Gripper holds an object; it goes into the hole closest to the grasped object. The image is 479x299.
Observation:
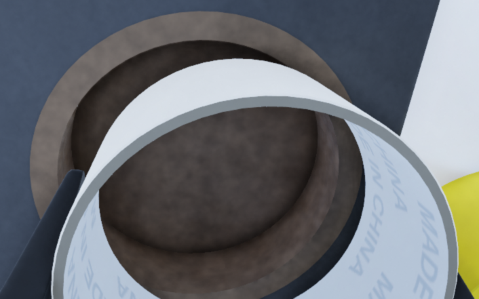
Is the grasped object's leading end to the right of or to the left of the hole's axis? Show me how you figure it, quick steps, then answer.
Leading end at [235, 200], hole at [202, 180]
Gap along the axis ≈ 7.7 mm
Pushed straight in, it lands at [232, 188]
Its miss has a component of 27.2 px to the right
Scale that way ≈ 3.38 px/mm
Offset = 27.2 / 3.38 = 8.0 mm
Answer: Right

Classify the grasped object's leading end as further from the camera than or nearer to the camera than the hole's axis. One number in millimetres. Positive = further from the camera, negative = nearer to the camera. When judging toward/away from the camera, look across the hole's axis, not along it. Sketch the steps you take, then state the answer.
Leading end at [235, 200], hole at [202, 180]
Gap along the axis ≈ 7.7 mm
Pushed straight in, it lands at [232, 188]
Its miss has a component of 13.9 px further from the camera
Scale that way ≈ 2.99 px/mm
Offset = 13.9 / 2.99 = 4.6 mm
Answer: 4.6

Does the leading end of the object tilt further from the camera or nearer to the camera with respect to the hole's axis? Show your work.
If it were straight, the object would be seen about 30° from end-on
It's seen about 25° from end-on
Its tail end leans 30 - 25 = 5° nearer to the camera, so its leading end points further from the camera
Answer: Further

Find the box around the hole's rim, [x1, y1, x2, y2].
[57, 40, 338, 293]

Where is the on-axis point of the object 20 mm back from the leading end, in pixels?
[244, 234]

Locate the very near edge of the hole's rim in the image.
[171, 43]

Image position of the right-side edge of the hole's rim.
[338, 151]

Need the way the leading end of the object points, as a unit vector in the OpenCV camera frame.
[-0.10, -0.28, 0.95]
